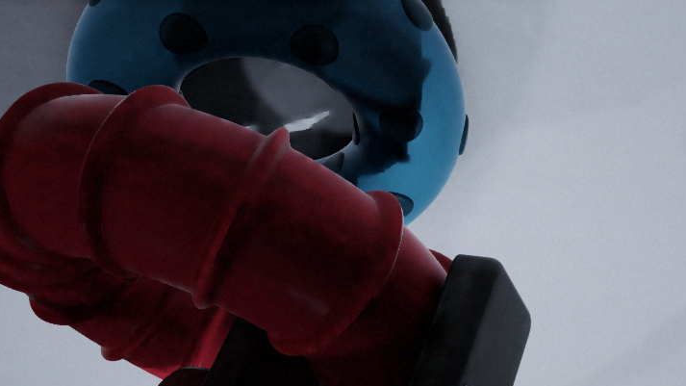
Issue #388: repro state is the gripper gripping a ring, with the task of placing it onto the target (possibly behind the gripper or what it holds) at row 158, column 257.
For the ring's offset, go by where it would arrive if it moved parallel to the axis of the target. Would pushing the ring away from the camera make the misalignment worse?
No

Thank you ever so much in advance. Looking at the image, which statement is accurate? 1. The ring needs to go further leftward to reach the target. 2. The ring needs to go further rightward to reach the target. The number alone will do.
1

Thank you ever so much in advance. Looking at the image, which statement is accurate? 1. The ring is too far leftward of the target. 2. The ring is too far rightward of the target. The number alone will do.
2

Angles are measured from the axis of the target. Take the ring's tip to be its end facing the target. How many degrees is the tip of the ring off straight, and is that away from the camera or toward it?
15.8°, toward the camera

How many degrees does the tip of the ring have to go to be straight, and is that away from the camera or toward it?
15.8°, away from the camera

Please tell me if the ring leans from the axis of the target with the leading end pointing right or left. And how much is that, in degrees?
right, 12.9°
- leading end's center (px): (254, 224)
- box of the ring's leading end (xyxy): [52, 77, 459, 330]
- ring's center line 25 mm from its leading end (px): (194, 342)
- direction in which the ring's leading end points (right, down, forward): [0.36, -0.82, 0.45]
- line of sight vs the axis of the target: 46.8°
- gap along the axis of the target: 35.3 mm
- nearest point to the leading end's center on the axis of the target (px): (228, 279)
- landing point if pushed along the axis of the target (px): (282, 101)
